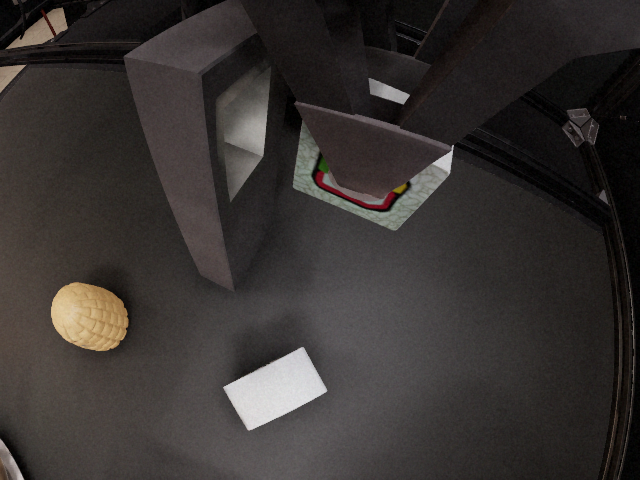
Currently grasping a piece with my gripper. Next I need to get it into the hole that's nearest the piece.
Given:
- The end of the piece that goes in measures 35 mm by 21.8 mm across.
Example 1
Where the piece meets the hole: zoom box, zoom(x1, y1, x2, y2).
zoom(140, 0, 460, 320)
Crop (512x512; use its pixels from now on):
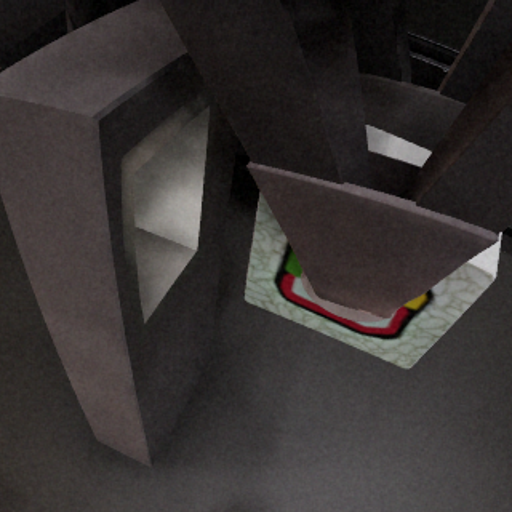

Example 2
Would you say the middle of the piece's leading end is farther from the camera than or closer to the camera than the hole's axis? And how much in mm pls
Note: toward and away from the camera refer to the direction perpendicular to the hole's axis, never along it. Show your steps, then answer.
Leading end at [273, 207], hole at [172, 221]
Gap along the axis ≈ 14.6 mm
Pushed straight in, it lands at [201, 180]
Its miss has a component of 11.9 px farther from the camera
Scale that way ≈ 1.91 px/mm
Offset = 11.9 / 1.91 = 6.2 mm
Final answer: Farther, 6.2 mm

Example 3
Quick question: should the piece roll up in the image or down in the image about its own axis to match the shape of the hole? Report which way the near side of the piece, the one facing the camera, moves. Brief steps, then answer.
Across its leading end, its midline runs from [250, 247] to [293, 173]
Matched to the hole, that would run from [250, 243] to [292, 178]
So it's rolled about 7° down in the image
Final answer: Up

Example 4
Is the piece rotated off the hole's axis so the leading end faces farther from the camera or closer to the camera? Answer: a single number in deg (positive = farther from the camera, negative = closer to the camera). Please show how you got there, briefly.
If it were straight, the piece would be seen about 79° from end-on
It's seen about 81° from end-on
Its tail end leans 81 - 79 = 2° farther from the camera, so its leading end points closer to the camera
Final answer: -2

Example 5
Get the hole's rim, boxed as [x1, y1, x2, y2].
[130, 103, 211, 326]

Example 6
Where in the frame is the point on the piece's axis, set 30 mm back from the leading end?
[426, 272]

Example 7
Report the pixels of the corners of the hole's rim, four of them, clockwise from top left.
[130, 176], [211, 103], [198, 249], [142, 326]

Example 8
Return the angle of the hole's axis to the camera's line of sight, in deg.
69 degrees

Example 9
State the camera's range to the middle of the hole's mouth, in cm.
8.6 cm

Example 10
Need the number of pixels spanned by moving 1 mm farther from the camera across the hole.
2.1

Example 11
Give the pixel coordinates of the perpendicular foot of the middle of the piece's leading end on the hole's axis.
[247, 250]
